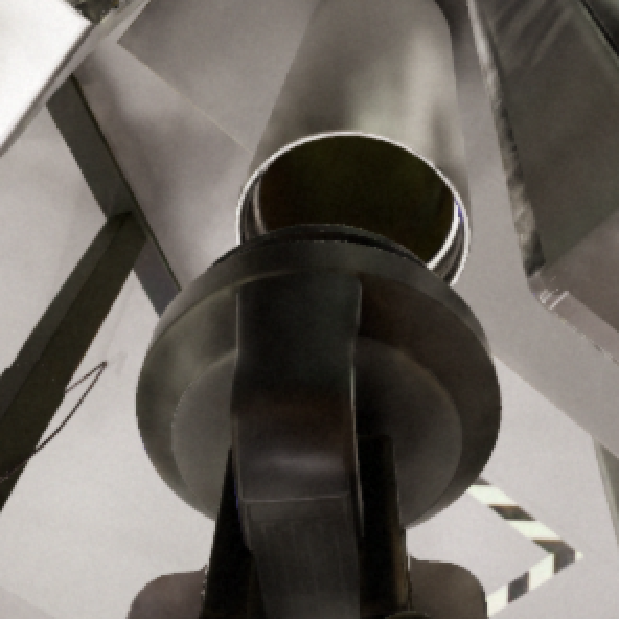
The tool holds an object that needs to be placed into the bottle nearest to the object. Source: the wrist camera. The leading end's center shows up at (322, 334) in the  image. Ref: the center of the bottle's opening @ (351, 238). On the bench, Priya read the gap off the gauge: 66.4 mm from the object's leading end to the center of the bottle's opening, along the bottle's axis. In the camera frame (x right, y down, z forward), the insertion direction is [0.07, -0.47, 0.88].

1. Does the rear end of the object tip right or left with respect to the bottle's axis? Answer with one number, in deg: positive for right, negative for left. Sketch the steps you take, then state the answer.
Leading end at (322, 334)
50 mm back along its center line: (314, 501)
If it were straight, that would be at (295, 499)
The difference has a component of 19.4 px right
At about 5.45 px/mm, that's 19.4 / 5.45 = 3.6 mm
Its rear end leans asin(3.6 / 50) = 4° that way, so its leading end points left
Answer: +4

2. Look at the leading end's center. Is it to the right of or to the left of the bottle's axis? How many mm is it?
Left, 3.7 mm

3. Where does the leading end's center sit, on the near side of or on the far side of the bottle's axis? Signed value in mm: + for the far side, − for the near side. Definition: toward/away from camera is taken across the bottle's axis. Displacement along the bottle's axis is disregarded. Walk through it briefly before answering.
Leading end at (322, 334), bottle at (351, 238)
Gap along the axis ≈ 66.4 mm
Pushed straight in, it lands at (344, 203)
Its miss has a component of 34.2 px to the near side
Scale that way ≈ 2.82 px/mm
Offset = 34.2 / 2.82 = 12.1 mm
Answer: -12.1

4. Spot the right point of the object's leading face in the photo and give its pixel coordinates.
(452, 348)

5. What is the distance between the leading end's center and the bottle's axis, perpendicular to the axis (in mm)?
12.7 mm
